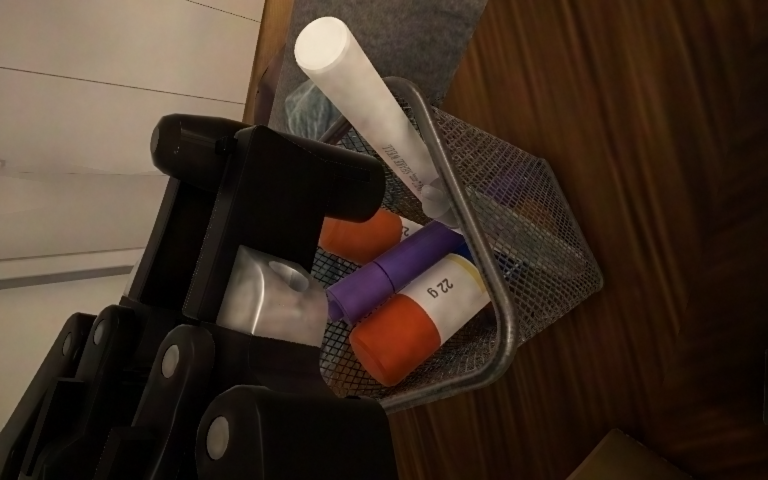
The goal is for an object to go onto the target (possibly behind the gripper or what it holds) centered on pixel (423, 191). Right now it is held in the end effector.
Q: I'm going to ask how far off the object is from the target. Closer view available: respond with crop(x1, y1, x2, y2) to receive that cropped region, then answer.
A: crop(310, 160, 440, 290)
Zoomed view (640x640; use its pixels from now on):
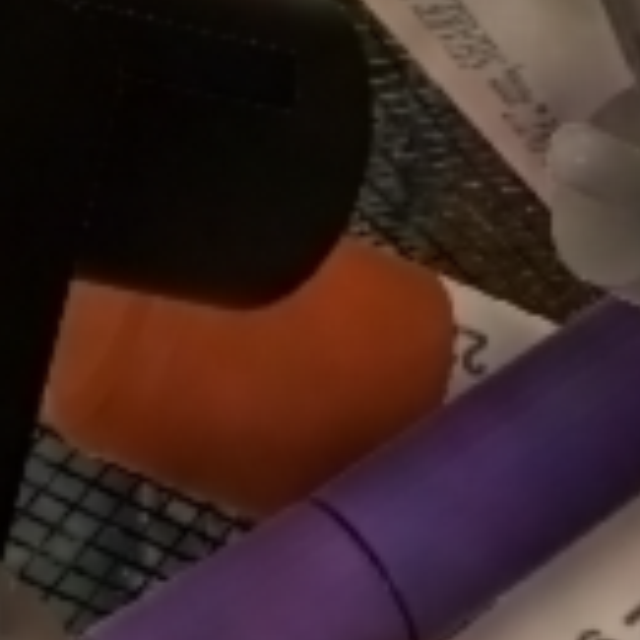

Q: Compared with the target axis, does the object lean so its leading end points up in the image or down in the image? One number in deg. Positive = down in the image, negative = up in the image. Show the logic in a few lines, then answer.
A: Leading end at (261, 146)
10 mm back along its center line: (114, 111)
If it were straight, that would be at (115, 142)
The difference has a component of 31.4 px up in the image
At about 19.32 px/mm, that's 31.4 / 19.32 = 1.6 mm
Its tail end leans asin(1.6 / 10) = 9° that way, so its leading end points down in the image
Answer: +9

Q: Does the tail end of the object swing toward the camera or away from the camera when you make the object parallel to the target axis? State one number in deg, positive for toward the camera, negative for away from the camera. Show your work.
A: If it were straight, the object would be seen about 49° from end-on
It's seen about 51° from end-on
Its tail end leans 51 - 49 = 2° away from the camera, so its leading end points toward the camera
Answer: +2
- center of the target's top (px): (559, 155)
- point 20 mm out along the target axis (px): (324, 150)
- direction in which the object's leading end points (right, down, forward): [0.73, 0.10, 0.67]
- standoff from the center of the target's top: 24.9 mm
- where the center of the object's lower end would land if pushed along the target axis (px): (562, 152)
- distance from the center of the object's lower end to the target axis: 0.2 mm
